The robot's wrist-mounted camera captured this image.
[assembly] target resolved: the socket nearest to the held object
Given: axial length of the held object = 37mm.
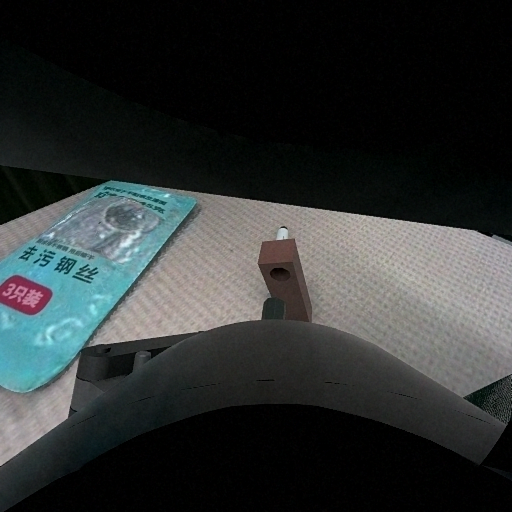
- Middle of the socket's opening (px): [280, 274]
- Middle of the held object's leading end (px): [274, 304]
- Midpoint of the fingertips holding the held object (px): [269, 348]
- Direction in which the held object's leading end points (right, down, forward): [0.14, -0.63, 0.76]
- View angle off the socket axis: 50.1°
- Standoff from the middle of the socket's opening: 31.2 mm
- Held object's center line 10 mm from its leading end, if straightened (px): [273, 316]
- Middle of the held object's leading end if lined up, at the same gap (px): [275, 307]
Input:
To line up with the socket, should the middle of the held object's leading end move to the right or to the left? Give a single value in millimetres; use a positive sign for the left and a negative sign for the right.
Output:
-1.0
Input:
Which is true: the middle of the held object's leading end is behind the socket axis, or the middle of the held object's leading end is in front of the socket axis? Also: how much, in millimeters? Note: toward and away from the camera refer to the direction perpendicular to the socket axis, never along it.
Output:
In front, 3.7 mm
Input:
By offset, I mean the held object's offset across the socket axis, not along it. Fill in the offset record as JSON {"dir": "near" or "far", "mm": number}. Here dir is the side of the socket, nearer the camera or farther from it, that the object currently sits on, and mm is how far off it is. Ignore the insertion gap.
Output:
{"dir": "near", "mm": 3.7}
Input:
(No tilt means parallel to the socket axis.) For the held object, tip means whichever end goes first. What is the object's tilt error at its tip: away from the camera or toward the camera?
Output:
The tip is off by 6.9° away from the camera.
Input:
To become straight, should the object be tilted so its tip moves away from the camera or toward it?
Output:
It should be tilted so its tip moves toward the camera.
